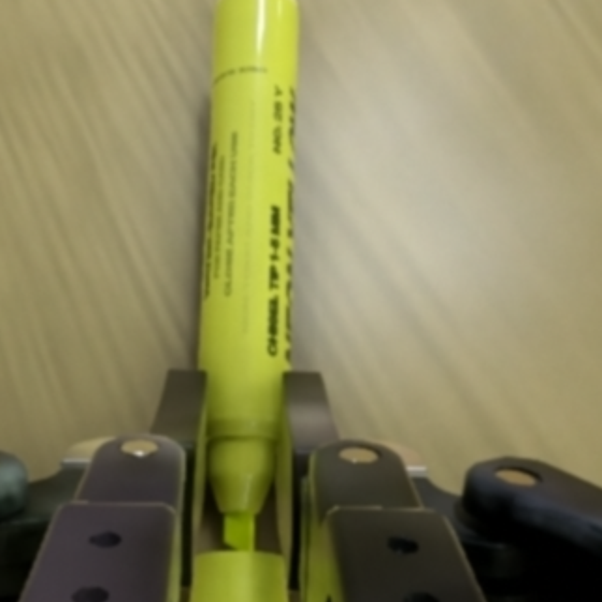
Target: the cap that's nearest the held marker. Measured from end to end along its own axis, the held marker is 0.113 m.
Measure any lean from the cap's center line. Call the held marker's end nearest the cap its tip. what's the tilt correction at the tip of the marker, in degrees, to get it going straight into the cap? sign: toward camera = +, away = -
+7°
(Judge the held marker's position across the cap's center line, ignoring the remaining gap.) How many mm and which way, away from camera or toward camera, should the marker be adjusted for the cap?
4.5 mm toward the camera.
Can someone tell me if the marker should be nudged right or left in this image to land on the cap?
It should be nudged left.
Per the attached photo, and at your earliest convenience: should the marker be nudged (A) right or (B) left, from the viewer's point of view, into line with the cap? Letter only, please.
B
